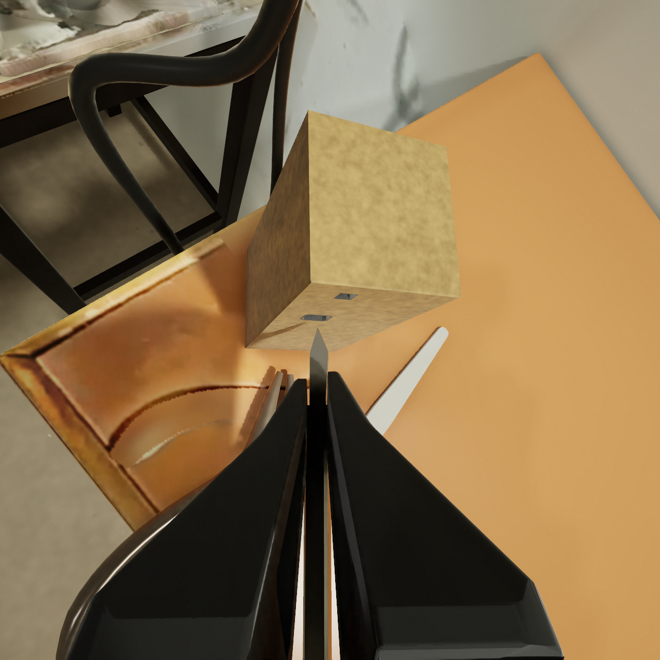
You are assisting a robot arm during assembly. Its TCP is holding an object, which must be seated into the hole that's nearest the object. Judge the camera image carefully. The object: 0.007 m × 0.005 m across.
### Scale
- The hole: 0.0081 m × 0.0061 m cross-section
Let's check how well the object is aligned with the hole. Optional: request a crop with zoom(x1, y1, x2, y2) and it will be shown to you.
zoom(240, 290, 390, 440)
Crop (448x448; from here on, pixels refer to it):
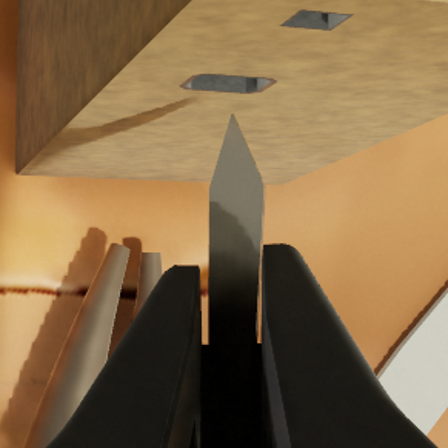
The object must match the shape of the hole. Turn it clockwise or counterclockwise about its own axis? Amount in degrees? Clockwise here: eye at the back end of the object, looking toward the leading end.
Clockwise, 38°
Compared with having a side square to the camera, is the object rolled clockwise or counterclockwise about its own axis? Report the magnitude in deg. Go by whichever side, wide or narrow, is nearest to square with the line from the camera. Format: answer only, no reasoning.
Counterclockwise, 18°
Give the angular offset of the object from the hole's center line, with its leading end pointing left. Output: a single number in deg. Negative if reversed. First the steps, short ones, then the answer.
Leading end at (233, 113)
30 mm back along its center line: (233, 405)
If it were straight, that would be at (239, 405)
The difference has a component of 6.0 px left
At about 10.0 px/mm, that's 6.0 / 10.0 = 0.6 mm
Its back end leans asin(0.6 / 30) = 1° that way, so its leading end points right
So: -1
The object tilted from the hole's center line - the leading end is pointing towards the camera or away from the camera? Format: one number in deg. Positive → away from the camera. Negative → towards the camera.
0
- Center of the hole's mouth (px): (228, 83)
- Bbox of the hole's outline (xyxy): [182, 74, 274, 93]
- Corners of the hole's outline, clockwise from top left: (182, 88), (200, 74), (274, 79), (254, 93)
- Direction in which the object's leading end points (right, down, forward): [0.00, -0.97, 0.22]
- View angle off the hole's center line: 76°
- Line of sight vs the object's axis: 77°
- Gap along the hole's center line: 3.2 mm
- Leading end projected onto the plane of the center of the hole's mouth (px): (233, 84)
